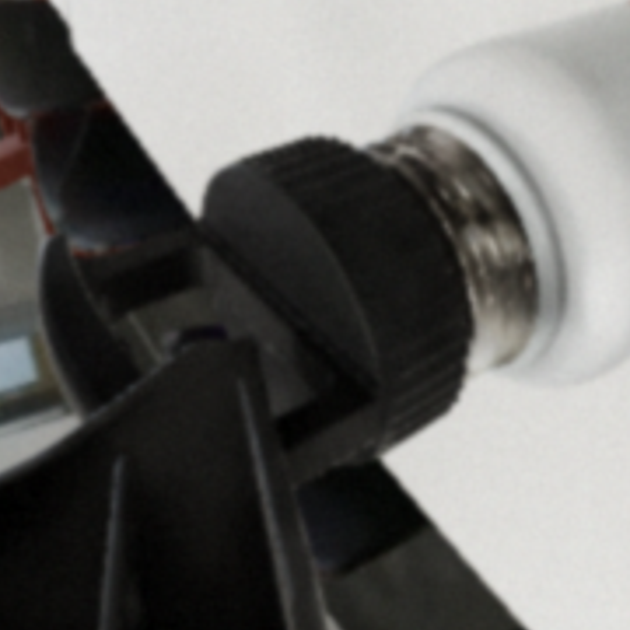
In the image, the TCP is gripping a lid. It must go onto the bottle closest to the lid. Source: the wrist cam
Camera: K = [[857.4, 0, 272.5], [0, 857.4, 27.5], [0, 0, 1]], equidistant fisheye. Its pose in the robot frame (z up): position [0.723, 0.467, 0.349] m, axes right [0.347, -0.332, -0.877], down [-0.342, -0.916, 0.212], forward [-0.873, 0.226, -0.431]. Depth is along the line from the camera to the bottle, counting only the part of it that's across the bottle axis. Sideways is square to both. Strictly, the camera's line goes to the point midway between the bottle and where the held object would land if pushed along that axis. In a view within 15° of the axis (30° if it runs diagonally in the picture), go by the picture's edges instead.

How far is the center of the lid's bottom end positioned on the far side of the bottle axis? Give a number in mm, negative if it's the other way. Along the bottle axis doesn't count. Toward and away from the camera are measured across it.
-4.7
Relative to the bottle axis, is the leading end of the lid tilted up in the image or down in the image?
up
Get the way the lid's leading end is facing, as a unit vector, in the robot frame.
[-0.05, 0.05, -1.00]
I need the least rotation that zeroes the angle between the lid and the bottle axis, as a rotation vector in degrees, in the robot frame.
[-3, -3, 0]
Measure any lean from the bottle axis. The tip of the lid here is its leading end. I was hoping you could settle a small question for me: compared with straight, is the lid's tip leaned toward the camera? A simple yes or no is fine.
No
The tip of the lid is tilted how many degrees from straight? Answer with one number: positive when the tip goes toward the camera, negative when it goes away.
-3°
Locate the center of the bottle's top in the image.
(393, 272)
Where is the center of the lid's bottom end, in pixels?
(361, 283)
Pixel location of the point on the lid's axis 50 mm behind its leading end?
(154, 376)
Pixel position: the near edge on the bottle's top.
(458, 244)
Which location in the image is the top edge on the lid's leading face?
(296, 143)
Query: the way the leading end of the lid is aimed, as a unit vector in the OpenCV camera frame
[0.84, -0.24, 0.49]
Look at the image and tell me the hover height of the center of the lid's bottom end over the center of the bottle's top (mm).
10.7 mm
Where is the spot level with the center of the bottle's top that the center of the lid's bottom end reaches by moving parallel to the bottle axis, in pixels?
(401, 266)
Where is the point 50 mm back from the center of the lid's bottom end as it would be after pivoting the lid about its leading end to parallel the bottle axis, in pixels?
(146, 364)
